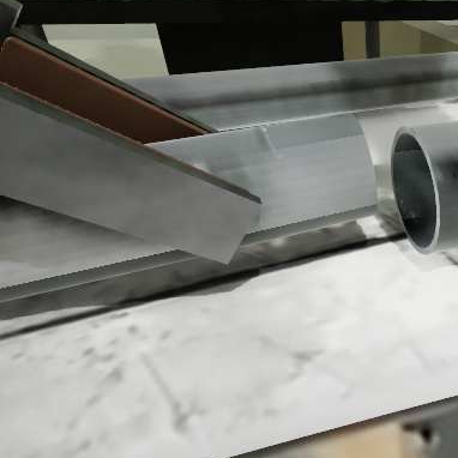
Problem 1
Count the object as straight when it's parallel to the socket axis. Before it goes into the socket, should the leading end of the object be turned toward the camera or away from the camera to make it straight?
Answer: away

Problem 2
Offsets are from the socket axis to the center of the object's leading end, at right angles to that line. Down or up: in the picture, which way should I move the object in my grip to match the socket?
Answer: down

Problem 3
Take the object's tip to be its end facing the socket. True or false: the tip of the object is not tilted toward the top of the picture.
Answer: False

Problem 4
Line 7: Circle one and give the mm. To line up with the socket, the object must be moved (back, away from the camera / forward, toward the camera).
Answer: Forward, toward the camera, 10.3 mm
